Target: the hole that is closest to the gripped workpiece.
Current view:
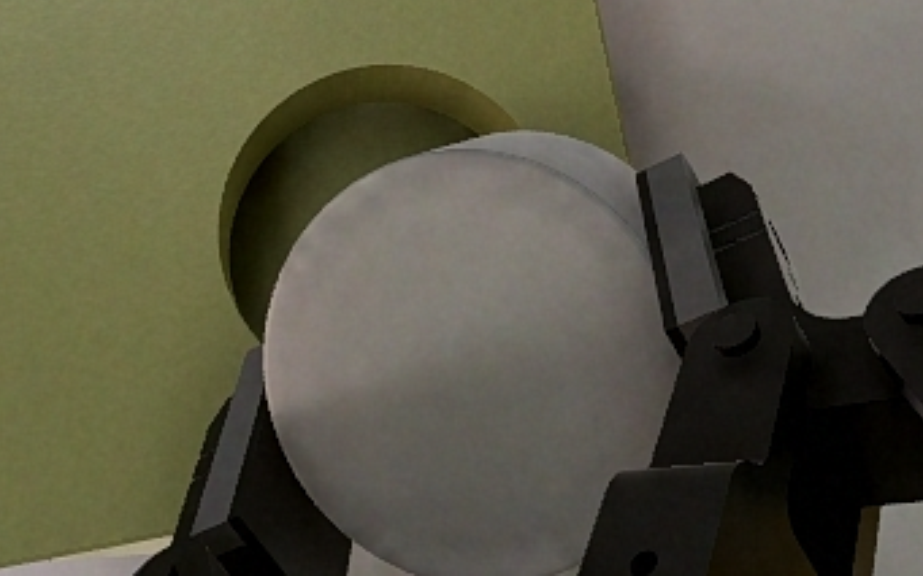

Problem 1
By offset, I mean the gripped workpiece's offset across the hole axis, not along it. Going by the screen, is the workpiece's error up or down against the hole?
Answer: The error is down on the screen.

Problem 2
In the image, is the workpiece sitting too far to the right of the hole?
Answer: Yes

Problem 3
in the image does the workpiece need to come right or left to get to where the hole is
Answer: left

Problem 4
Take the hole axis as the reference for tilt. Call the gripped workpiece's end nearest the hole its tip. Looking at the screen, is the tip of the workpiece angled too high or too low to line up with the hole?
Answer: Too high

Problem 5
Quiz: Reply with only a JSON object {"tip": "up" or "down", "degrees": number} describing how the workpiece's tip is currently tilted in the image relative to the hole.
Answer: {"tip": "up", "degrees": 19}

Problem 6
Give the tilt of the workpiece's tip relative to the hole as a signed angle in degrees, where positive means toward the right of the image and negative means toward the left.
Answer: +20°

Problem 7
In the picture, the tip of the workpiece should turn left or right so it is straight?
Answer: left

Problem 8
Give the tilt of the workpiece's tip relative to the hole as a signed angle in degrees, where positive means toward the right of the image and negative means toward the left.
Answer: +20°
